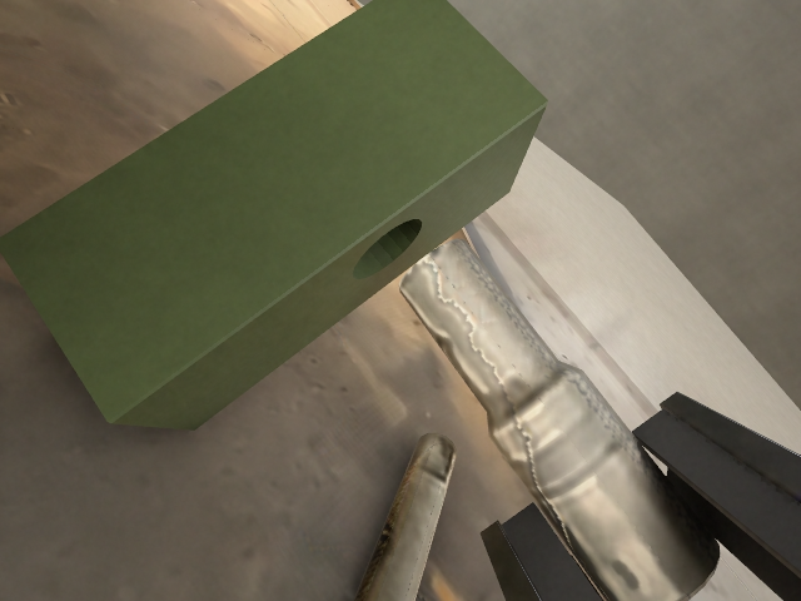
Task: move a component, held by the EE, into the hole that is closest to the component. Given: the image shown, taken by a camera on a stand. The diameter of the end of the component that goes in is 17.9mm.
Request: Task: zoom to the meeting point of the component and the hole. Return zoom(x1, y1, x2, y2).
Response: zoom(290, 10, 770, 490)
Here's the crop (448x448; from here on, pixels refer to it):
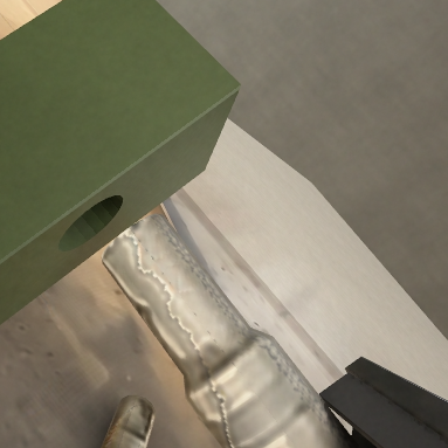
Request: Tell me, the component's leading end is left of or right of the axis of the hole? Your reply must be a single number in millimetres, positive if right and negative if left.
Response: 5
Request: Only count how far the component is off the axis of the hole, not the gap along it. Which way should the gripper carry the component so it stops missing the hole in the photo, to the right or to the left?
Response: It should carry it to the left.
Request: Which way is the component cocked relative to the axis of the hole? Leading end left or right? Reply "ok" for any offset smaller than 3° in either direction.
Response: Right
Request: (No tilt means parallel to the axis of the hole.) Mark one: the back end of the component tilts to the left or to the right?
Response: left
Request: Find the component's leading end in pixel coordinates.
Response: (131, 237)
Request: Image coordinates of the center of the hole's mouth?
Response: (91, 224)
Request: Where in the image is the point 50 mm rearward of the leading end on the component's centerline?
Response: (270, 422)
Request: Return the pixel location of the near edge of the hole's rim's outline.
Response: (81, 214)
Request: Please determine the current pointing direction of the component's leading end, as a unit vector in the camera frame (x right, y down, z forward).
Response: [-0.57, -0.79, 0.21]
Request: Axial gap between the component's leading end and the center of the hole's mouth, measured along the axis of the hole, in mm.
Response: 9 mm
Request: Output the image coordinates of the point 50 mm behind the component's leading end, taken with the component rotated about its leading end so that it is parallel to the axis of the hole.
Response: (282, 412)
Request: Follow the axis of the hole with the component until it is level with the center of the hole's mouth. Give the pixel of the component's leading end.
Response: (108, 210)
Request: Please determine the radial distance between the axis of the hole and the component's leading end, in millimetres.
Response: 5 mm
